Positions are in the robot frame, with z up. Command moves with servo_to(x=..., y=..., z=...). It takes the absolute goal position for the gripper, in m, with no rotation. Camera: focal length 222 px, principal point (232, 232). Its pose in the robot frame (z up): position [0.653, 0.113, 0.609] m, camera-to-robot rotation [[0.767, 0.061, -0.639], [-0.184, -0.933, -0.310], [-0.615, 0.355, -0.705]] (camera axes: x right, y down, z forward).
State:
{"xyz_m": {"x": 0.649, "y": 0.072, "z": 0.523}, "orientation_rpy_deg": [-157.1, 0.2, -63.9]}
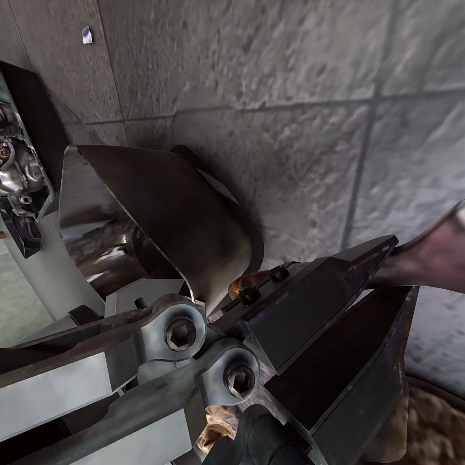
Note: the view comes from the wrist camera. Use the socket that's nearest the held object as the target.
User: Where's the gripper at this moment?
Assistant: {"x": 0.649, "y": 0.072, "z": 0.523}
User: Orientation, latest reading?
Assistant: [-157.1, 0.2, -63.9]
